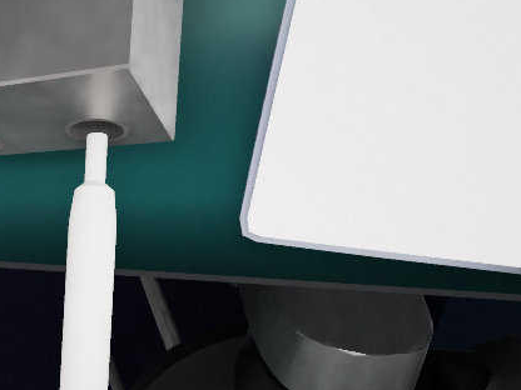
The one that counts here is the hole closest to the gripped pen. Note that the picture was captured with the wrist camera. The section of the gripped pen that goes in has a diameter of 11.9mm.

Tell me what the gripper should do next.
Shift the gripped pen 2 mm toward the viewer. Then guide it straight in.
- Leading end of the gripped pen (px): (97, 136)
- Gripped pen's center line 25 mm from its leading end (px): (91, 234)
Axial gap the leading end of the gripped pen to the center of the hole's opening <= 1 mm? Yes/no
Yes
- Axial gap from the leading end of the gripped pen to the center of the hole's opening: 1 mm
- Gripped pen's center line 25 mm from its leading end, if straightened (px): (91, 234)
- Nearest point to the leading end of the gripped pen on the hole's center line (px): (96, 133)
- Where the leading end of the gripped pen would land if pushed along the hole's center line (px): (97, 133)
